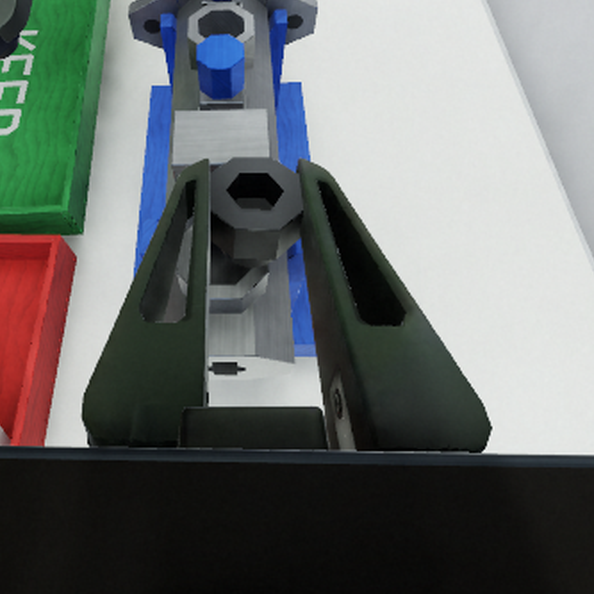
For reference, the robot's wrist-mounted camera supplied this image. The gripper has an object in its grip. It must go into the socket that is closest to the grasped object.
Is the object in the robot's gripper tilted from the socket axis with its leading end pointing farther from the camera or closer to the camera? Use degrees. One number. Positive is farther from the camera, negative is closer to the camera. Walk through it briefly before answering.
If it were straight, the object would be seen about 23° from end-on
It's seen about 38° from end-on
Its upper end leans 38 - 23 = 15° farther from the camera, so its leading end points closer to the camera
Final answer: -15
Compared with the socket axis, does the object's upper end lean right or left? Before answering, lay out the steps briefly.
Leading end at [250, 242]
20 mm back along its center line: [254, 193]
If it were straight, that would be at [252, 210]
The difference has a component of 3.0 px right
At about 4.08 px/mm, that's 3.0 / 4.08 = 0.7 mm
Its upper end leans asin(0.7 / 20) = 2° that way, so its leading end points left
Final answer: right
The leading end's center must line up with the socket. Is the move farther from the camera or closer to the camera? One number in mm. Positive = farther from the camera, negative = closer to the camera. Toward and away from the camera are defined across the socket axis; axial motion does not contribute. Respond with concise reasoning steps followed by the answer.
Leading end at [250, 242], socket at [222, 254]
Gap along the axis ≈ 5.0 mm
Pushed straight in, it lands at [249, 249]
Its miss has a component of 4.9 px farther from the camera
Scale that way ≈ 3.29 px/mm
Offset = 4.9 / 3.29 = 1.5 mm
Final answer: -1.5
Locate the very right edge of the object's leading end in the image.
[280, 243]
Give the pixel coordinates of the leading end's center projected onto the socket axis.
[221, 247]
